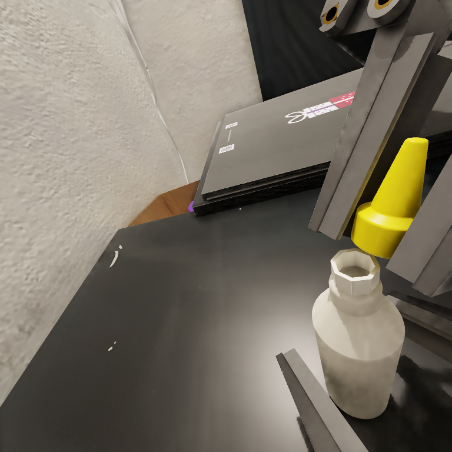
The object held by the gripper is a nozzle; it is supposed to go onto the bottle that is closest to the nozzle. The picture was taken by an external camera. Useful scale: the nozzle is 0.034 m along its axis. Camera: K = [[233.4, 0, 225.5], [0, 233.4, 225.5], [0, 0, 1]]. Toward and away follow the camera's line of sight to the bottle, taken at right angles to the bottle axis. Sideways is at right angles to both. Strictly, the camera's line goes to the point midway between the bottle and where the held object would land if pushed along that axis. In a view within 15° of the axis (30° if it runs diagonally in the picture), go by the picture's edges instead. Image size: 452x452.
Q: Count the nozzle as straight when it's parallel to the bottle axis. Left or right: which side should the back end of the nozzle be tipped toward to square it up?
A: Left
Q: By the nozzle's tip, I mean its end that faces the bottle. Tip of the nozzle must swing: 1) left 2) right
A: 2
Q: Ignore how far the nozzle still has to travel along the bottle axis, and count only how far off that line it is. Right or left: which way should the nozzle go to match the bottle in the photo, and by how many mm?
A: Left, 8 mm
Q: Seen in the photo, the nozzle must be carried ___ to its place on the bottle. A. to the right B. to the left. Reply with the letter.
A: B
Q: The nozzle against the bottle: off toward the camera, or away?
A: away
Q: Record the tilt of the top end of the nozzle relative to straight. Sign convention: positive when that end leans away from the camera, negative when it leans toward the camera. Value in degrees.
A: 12.9°
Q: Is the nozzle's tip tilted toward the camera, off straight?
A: Yes.
